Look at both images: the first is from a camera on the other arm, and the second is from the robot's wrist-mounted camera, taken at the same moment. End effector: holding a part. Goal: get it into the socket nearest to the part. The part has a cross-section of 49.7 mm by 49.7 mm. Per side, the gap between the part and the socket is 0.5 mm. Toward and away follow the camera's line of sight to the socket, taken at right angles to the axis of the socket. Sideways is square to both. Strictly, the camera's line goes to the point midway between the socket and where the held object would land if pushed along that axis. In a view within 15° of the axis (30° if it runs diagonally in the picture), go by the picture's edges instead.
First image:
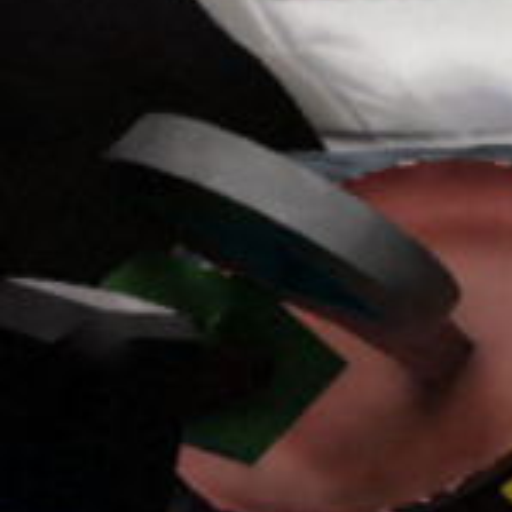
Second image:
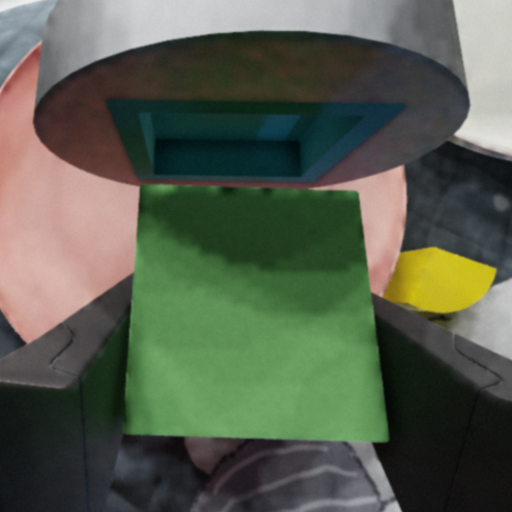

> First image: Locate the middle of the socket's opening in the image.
[276, 264]
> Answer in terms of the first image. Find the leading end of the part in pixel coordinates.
[252, 308]
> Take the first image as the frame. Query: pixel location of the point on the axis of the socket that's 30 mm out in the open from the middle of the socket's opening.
[220, 328]
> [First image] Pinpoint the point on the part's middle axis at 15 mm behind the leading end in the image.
[220, 338]
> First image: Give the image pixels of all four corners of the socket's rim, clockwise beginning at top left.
[160, 205], [277, 238], [379, 317], [274, 287]
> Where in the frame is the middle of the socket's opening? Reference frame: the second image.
[236, 151]
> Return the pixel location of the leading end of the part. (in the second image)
[235, 216]
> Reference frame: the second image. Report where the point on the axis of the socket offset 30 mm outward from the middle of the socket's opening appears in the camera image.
[238, 258]
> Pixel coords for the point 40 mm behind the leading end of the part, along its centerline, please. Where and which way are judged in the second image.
[237, 370]
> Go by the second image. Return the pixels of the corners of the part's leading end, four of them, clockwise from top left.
[139, 182], [359, 189], [298, 238], [153, 234]
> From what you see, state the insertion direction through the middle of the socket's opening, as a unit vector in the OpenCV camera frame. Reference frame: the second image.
[0.02, -0.97, 0.24]
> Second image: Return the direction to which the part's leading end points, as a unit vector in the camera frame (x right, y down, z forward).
[0.03, -0.94, 0.34]
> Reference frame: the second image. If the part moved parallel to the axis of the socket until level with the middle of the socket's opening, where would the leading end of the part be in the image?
[234, 156]
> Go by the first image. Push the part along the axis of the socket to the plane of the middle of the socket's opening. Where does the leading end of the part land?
[284, 271]
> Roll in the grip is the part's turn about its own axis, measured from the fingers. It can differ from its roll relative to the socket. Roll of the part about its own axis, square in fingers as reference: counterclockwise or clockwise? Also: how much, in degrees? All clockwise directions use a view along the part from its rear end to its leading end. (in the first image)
clockwise, 1°
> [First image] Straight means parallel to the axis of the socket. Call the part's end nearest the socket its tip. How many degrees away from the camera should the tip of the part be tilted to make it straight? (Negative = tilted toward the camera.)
-3°
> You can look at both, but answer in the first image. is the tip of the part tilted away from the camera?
yes
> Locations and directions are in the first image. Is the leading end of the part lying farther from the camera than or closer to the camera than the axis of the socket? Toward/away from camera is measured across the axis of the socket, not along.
farther
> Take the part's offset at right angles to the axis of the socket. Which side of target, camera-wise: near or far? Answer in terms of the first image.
Far.
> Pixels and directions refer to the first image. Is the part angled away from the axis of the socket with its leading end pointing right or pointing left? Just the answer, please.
right
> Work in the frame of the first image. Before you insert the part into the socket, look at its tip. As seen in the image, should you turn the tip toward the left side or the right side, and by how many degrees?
The left side, 5 degrees
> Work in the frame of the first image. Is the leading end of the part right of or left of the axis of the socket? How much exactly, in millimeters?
right, 3.3 mm
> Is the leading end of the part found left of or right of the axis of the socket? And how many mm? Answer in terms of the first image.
right, 3.3 mm
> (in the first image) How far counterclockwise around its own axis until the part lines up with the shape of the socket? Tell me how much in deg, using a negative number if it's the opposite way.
0
